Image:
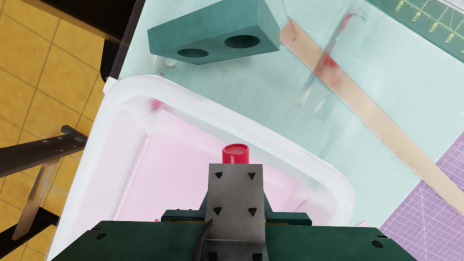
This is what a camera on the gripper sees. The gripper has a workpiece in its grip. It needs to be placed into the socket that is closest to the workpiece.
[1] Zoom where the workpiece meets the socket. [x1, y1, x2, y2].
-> [140, 0, 330, 190]
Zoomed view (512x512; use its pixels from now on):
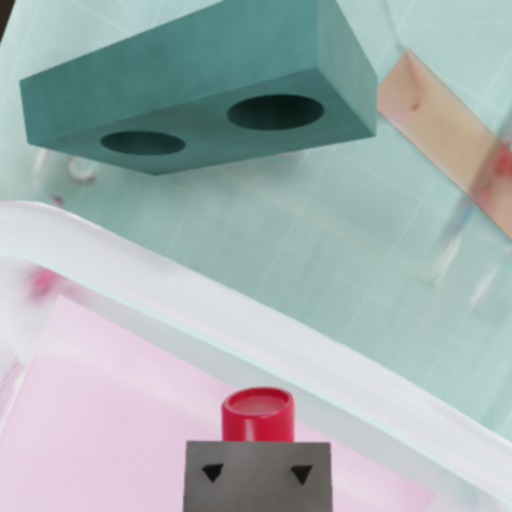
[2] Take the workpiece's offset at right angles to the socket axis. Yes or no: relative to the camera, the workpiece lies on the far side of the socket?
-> Yes
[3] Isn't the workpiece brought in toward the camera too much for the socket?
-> No
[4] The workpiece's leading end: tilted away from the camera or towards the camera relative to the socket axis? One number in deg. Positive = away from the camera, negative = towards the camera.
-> -5
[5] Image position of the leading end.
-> [258, 399]
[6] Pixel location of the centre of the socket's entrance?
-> [275, 114]
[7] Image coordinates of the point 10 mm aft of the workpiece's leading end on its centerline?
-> [259, 424]
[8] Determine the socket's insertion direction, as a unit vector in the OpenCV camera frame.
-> [-0.04, -0.98, -0.20]
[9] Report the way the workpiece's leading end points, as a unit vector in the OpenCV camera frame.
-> [-0.05, -0.96, -0.28]
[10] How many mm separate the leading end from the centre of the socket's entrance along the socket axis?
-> 94 mm
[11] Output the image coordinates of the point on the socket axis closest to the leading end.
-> [283, 406]
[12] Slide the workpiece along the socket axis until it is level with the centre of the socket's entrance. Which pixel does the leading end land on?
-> [247, 124]
